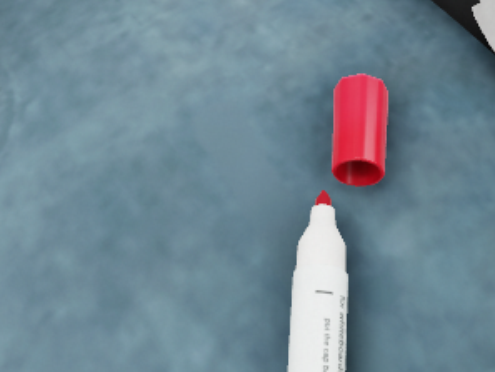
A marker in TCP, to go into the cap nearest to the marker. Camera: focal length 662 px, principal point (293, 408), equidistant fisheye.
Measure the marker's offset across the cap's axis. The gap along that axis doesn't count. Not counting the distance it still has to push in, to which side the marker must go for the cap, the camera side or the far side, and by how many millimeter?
To the far side, 2.2 mm.
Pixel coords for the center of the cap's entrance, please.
(358, 173)
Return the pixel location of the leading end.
(323, 192)
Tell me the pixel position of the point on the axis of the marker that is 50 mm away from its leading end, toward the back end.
(316, 360)
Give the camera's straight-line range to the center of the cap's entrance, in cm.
19.6 cm
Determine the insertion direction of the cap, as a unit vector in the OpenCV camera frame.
[0.07, -0.98, 0.21]
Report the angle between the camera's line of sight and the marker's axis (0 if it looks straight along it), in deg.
58°
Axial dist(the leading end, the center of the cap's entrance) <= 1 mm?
No
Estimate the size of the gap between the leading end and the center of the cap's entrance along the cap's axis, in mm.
8.5 mm
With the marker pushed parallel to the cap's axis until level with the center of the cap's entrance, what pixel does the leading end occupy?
(325, 167)
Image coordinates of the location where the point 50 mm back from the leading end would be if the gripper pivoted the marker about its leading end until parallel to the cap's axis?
(312, 361)
